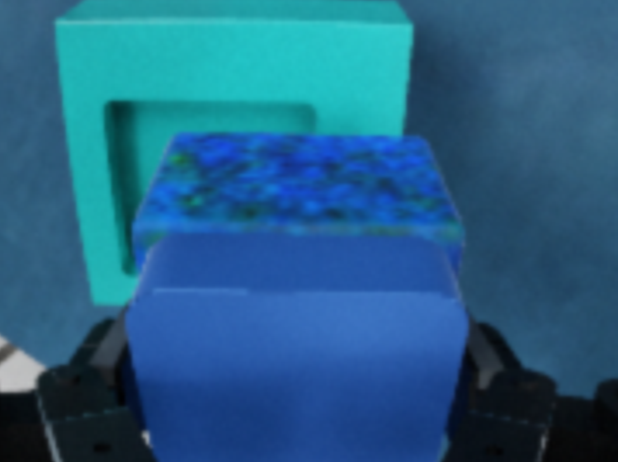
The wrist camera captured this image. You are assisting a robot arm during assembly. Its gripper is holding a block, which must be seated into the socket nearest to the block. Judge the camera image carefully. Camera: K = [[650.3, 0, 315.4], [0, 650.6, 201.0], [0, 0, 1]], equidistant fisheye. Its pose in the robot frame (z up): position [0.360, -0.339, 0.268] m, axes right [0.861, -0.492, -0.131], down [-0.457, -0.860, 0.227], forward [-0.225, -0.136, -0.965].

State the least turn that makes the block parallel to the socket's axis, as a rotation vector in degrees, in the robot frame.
[1, 0, 0]
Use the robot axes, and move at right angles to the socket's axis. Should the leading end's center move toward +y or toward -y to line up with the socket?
+y
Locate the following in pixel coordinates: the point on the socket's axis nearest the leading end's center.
[196, 261]
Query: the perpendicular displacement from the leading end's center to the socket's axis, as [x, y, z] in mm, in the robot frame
[-25.9, 9.5, 3.2]
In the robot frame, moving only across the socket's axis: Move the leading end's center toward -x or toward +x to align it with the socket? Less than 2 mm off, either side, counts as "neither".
-x
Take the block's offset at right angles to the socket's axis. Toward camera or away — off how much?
8.4 mm toward the camera.
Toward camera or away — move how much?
8.4 mm away from the camera.
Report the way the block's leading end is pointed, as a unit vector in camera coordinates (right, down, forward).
[-0.02, -0.48, 0.88]
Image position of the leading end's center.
[297, 245]
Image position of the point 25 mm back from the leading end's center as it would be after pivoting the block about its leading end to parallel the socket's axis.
[298, 304]
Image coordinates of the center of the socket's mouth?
[210, 196]
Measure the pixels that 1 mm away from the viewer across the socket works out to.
2.7
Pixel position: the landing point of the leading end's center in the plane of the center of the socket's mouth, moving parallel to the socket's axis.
[296, 182]
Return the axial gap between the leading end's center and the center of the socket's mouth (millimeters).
35.9 mm
